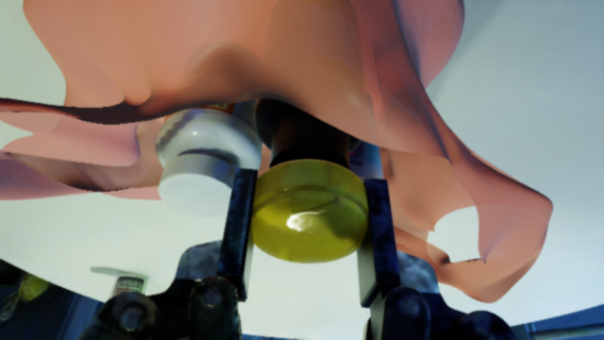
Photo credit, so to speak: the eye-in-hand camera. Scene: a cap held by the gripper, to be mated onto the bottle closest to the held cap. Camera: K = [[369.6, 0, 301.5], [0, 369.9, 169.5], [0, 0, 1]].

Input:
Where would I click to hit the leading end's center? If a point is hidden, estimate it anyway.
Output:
(308,199)
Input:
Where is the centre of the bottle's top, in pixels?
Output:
(309,172)
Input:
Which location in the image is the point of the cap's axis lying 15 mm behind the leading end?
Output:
(308,235)
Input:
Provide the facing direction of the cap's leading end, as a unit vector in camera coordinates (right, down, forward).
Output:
[0.02, -0.73, 0.68]
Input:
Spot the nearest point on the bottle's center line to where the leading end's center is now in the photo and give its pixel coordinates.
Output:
(308,209)
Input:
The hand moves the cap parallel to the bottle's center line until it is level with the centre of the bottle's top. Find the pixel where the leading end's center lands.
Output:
(309,161)
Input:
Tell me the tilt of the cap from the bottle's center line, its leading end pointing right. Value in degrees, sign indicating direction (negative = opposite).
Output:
-1
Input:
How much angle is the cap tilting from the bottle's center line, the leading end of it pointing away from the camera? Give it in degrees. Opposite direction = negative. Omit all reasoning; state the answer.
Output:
5
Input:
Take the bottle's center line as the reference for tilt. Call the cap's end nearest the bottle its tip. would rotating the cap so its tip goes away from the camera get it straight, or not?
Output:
no
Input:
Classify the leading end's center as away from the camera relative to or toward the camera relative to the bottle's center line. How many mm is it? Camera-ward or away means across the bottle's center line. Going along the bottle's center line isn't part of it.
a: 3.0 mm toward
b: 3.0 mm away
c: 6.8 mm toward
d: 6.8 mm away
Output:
c
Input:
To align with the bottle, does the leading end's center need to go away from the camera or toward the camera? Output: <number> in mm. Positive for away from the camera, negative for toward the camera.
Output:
6.8
